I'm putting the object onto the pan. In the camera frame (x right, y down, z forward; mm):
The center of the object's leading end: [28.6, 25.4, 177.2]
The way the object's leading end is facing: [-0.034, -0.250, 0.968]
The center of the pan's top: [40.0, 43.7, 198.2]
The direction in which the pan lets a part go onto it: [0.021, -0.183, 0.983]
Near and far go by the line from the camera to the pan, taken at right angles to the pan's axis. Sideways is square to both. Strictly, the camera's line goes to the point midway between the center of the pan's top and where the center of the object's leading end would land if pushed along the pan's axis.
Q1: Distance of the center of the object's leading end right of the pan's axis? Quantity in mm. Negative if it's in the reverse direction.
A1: -1
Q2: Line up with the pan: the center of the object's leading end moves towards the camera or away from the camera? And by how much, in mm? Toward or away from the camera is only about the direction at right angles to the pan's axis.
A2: away, 24 mm
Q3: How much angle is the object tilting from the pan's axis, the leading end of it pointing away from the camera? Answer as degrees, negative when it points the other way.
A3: -4.9
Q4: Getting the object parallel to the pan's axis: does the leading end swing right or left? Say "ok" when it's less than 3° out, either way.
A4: ok
